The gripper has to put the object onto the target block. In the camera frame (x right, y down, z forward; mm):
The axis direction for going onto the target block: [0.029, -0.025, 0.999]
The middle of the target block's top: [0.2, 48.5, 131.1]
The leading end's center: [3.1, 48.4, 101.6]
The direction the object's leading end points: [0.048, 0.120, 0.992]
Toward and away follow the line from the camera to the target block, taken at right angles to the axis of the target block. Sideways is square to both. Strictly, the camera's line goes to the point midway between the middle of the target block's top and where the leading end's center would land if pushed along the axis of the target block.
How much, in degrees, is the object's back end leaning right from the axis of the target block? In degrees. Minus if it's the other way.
-1
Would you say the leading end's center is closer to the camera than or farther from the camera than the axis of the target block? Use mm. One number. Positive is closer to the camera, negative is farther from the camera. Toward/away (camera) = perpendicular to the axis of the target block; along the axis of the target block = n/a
1
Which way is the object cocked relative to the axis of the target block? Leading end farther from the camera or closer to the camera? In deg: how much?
8° farther
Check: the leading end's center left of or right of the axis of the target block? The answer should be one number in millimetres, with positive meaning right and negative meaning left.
4
